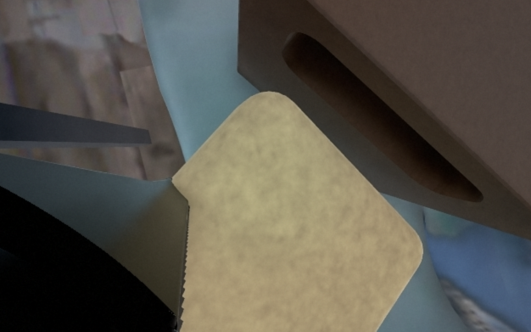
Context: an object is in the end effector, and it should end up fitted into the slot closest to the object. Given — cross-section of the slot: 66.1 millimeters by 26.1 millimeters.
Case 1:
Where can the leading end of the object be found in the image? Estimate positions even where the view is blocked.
(343, 167)
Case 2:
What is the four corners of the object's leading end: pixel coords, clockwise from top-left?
(260, 98), (284, 83), (428, 238), (382, 223)
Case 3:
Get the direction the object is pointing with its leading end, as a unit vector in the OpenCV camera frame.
[0.64, -0.75, 0.18]
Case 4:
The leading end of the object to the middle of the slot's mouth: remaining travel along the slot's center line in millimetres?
14.8 mm
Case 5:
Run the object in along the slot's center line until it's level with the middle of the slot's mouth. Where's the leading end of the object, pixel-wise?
(377, 126)
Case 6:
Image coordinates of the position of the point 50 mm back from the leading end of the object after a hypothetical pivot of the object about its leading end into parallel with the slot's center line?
(227, 308)
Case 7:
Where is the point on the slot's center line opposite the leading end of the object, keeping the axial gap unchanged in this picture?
(340, 165)
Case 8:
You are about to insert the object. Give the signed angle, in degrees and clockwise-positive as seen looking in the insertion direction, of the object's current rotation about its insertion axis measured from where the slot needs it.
+8.2°
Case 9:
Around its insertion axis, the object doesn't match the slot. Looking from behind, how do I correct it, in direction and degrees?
Counter-clockwise by 8.2°
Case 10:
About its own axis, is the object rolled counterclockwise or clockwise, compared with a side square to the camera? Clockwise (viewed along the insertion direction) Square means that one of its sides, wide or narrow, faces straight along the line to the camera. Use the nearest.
Clockwise
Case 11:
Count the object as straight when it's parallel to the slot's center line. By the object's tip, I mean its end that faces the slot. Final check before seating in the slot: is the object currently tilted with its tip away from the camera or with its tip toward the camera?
It is tilted with its tip 9.7° away from the camera.
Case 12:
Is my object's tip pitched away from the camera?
Yes.
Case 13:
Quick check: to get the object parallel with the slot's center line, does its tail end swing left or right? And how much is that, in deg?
Left, 1.4 degrees
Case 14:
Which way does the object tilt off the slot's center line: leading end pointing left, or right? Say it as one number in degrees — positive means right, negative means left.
-1.4
